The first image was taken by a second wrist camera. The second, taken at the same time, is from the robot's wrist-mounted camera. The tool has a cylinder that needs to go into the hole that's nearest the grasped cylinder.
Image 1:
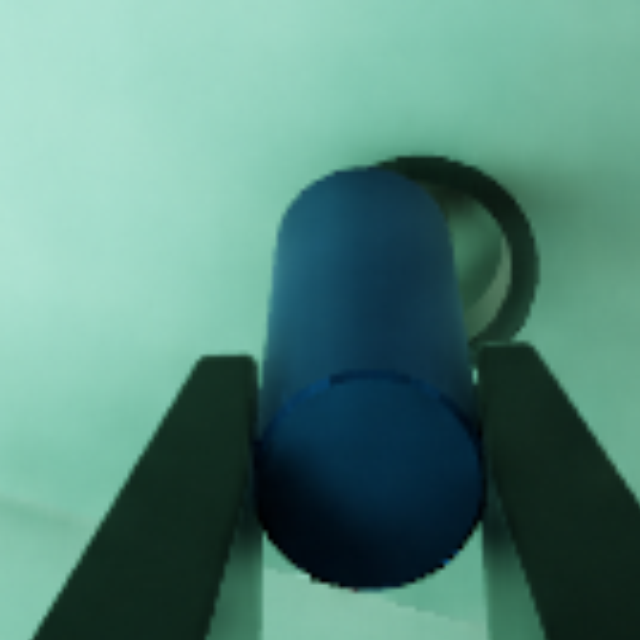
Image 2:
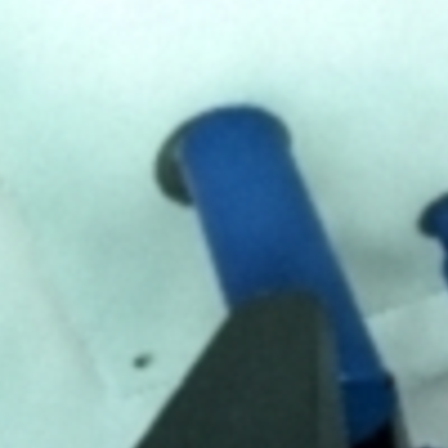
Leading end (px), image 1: (363, 250)
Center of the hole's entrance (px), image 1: (418, 270)
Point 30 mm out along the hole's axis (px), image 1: (439, 395)
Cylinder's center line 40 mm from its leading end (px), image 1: (368, 429)
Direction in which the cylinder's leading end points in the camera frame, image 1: [-0.01, -0.16, 0.99]
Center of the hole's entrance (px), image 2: (223, 159)
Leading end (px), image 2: (230, 144)
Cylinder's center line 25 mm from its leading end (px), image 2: (276, 267)
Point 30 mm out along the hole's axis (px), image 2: (279, 307)
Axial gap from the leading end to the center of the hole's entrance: 3 mm
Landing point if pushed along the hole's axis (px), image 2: (225, 130)
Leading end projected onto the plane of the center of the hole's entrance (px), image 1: (362, 239)

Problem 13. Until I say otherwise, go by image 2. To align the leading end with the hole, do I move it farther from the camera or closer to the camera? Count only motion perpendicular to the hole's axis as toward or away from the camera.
Farther

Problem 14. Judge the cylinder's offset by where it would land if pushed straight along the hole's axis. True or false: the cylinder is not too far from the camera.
True

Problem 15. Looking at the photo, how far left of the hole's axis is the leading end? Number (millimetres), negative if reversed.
-2

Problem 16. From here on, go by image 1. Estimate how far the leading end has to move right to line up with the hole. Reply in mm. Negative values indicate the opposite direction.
5

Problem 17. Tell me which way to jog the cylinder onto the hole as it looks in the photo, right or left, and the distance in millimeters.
Right, 5 millimeters
